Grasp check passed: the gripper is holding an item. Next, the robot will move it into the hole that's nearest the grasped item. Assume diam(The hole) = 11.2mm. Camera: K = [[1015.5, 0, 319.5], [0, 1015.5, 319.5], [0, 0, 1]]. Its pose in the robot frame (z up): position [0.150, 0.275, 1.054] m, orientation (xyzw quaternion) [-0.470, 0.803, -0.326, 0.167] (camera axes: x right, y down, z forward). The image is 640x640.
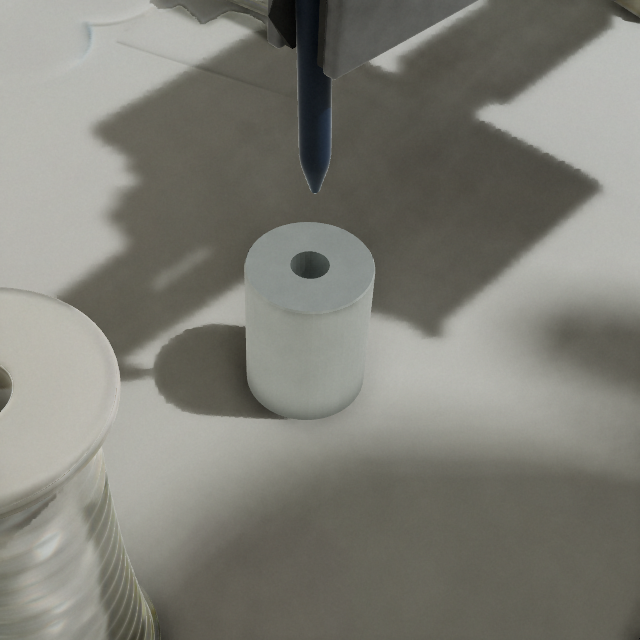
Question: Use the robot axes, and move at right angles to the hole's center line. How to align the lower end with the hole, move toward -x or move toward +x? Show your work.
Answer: Move to the right ≈ -0.5 mm, along [-0.52, -0.85, 0.00]
Move away from the viewer ≈ 3.1 mm, along [0.85, -0.52, 0.00]
x: -0.5 × -0.52 + 3.1 × 0.85 = 2.9 mm
=> +x
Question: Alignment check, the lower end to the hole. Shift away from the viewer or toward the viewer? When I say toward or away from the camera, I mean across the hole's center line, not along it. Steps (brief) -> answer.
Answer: Lower end at (315, 194), hole at (310, 264)
Gap along the axis ≈ 28.7 mm
Pushed straight in, it lands at (311, 272)
Its miss has a component of 7.6 px toward the viewer
Scale that way ≈ 2.46 px/mm
Offset = 7.6 / 2.46 = 3.1 mm
=> away
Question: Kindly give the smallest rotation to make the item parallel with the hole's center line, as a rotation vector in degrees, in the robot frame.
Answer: [4, 2, 0]
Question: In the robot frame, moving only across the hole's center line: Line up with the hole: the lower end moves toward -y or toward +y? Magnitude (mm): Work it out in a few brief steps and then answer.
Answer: Move to the right ≈ -0.5 mm, along [-0.52, -0.85, 0.00]
Move away from the viewer ≈ 3.1 mm, along [0.85, -0.52, 0.00]
y: -0.5 × -0.85 + 3.1 × -0.52 = -1.2 mm
=> -y, 1.2 mm
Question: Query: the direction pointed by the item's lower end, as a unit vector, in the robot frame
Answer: [0.03, -0.06, -1.00]
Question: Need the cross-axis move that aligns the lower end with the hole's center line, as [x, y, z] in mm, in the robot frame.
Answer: [2.9, -1.2, 0.0]
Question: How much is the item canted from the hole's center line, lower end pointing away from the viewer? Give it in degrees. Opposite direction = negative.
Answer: 4
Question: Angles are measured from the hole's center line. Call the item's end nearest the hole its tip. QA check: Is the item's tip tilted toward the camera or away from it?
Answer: The tip is tilted 4° away from the camera.
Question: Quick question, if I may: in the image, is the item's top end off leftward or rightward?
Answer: It is off 2° leftward.
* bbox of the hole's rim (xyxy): [290, 251, 329, 278]
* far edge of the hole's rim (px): (310, 251)
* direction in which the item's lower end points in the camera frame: [0.00, 0.64, 0.77]
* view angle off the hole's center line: 46°
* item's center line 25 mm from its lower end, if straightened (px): (318, 115)
